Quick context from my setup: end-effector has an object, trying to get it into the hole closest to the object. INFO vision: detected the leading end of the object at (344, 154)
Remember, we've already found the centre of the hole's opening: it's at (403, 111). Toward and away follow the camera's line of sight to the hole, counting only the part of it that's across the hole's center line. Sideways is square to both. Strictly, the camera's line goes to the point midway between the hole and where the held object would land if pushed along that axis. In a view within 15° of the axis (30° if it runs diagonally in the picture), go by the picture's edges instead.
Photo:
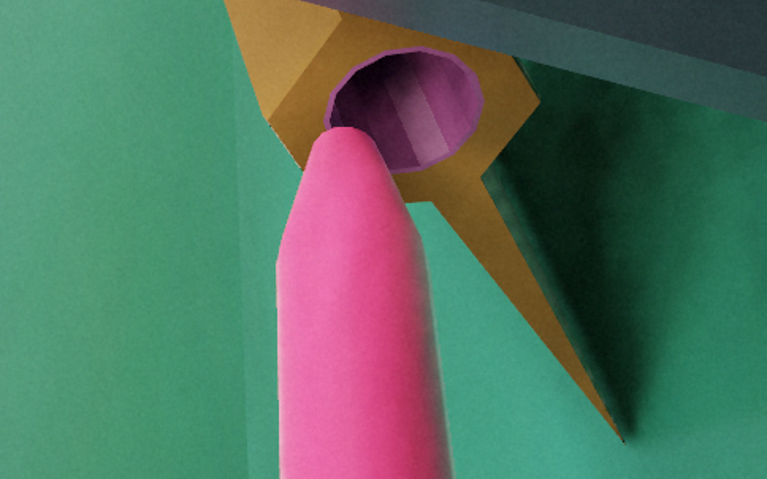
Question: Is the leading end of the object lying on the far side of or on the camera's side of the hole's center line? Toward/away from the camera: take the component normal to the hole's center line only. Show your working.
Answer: Leading end at (344, 154), hole at (403, 111)
Gap along the axis ≈ 5.3 mm
Pushed straight in, it lands at (324, 102)
Its miss has a component of 35.6 px towards the camera
Scale that way ≈ 12.38 px/mm
Offset = 35.6 / 12.38 = 2.9 mm
Final answer: camera's side
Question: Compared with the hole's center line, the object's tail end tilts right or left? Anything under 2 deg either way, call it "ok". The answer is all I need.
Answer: left
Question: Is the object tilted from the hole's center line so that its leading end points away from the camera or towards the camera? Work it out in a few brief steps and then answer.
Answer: Leading end at (344, 154)
20 mm back along its center line: (359, 359)
If it were straight, that would be at (434, 388)
The difference has a component of 44.5 px towards the camera
At about 13.76 px/mm, that's 44.5 / 13.76 = 3.2 mm
Its tail end leans asin(3.2 / 20) = 9° that way, so its leading end points away from the camera
Final answer: away
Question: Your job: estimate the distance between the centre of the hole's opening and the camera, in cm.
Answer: 14.3 cm
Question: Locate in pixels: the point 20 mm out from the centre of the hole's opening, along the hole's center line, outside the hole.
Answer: (497, 329)
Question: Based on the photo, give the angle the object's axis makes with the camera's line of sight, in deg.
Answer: 33 deg
